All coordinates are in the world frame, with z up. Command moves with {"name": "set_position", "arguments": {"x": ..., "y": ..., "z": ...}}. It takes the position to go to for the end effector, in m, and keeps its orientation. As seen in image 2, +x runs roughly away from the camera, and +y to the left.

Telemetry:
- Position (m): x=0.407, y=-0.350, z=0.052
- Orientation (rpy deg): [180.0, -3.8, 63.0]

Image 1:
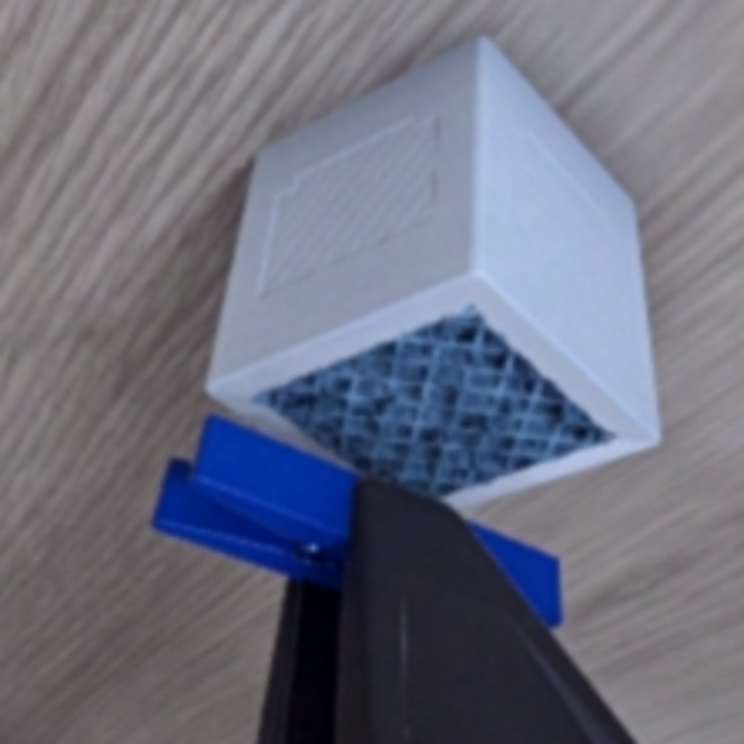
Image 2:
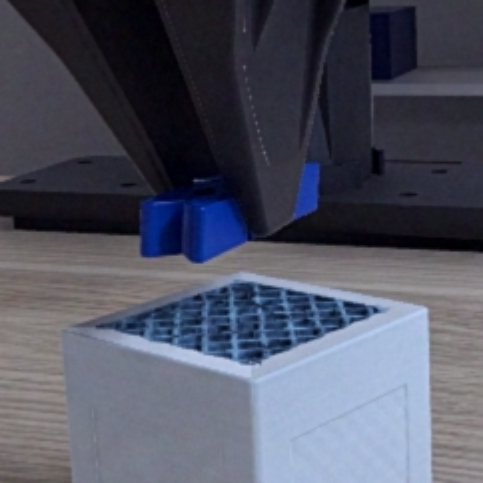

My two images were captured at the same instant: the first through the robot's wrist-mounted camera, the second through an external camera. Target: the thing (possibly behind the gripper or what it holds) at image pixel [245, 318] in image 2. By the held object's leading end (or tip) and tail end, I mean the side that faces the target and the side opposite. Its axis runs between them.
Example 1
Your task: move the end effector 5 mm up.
{"name": "set_position", "arguments": {"x": 0.407, "y": -0.350, "z": 0.057}}

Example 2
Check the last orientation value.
[180.0, -3.8, 63.0]
